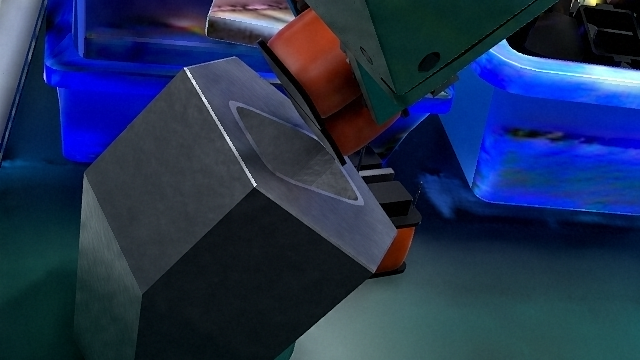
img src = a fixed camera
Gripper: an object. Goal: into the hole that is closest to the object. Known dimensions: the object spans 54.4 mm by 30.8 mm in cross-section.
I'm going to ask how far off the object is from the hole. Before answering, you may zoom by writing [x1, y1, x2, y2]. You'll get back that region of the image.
[120, 0, 430, 310]
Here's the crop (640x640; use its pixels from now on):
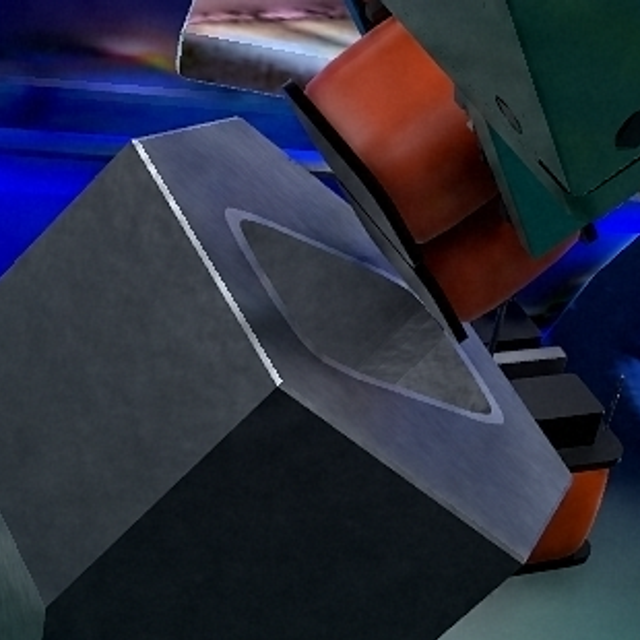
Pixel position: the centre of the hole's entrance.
(371, 320)
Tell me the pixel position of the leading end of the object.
(373, 222)
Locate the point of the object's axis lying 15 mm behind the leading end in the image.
(448, 166)
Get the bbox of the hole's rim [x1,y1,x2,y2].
[240, 220, 491, 413]
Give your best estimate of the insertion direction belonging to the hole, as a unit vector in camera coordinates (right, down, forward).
[-0.70, 0.65, 0.30]
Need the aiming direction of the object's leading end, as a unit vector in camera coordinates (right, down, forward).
[-0.80, 0.60, -0.04]
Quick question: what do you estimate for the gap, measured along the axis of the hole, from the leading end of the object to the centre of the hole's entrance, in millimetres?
12 mm
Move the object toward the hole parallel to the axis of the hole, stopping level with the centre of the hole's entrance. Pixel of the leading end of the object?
(320, 273)
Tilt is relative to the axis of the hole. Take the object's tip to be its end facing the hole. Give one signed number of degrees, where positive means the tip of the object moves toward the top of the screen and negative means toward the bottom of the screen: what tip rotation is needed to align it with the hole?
-7
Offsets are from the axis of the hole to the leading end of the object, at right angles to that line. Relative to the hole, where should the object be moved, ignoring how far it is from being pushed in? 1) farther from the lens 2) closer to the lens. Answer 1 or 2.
1
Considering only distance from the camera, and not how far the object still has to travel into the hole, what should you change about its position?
Move it farther from the camera
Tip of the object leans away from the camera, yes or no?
No
